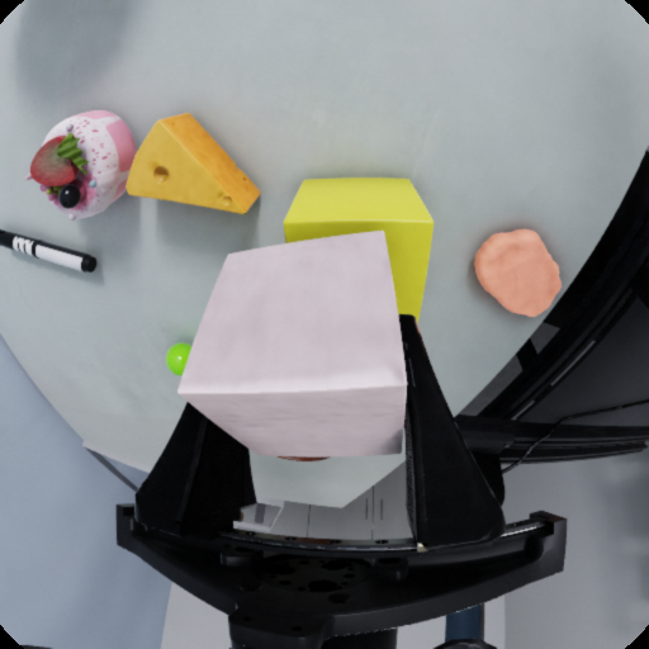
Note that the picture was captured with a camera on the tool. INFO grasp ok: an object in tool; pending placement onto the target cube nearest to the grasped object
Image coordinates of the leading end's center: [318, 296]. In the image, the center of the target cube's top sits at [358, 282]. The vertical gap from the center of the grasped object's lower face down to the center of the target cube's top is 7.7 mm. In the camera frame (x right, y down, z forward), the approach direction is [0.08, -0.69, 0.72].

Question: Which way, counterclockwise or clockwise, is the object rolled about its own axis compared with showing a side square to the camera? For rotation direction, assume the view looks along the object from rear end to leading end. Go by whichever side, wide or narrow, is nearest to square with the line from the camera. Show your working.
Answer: Across its leading end, its midline runs from [254, 304] to [388, 289]
Square to the camera, that would run from [249, 291] to [387, 302]
So it's rolled about 16° counterclockwise
So: Counterclockwise

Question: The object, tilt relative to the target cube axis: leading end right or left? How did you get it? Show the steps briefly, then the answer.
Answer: Leading end at [318, 296]
50 mm back along its center line: [309, 406]
If it were straight, that would be at [304, 397]
The difference has a component of 5.2 px right
At about 3.12 px/mm, that's 5.2 / 3.12 = 1.7 mm
Its rear end leans asin(1.7 / 50) = 2° that way, so its leading end points left
So: Left

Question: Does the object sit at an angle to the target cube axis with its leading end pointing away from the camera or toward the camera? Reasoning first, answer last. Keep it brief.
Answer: If it were straight, the object would be seen about 39° from end-on
It's seen about 46° from end-on
Its rear end leans 46 - 39 = 7° away from the camera, so its leading end points toward the camera
So: Toward

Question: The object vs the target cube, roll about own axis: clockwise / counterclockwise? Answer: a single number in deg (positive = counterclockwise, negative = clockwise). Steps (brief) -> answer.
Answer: Across its leading end, its midline runs from [254, 304] to [388, 289]
Matched to the target cube, that would run from [251, 298] to [388, 295]
So it's rolled about 7° counterclockwise
So: +7

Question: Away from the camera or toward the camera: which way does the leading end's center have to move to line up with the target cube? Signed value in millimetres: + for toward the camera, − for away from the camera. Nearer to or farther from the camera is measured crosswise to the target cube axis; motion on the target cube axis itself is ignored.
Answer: +3.7

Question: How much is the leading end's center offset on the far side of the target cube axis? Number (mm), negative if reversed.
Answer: +3.7

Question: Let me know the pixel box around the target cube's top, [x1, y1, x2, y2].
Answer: [281, 220, 435, 331]

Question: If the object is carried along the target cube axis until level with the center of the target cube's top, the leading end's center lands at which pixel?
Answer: [320, 286]

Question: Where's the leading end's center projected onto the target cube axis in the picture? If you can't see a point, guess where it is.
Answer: [359, 292]

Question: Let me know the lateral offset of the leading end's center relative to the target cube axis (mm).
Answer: 17.3 mm
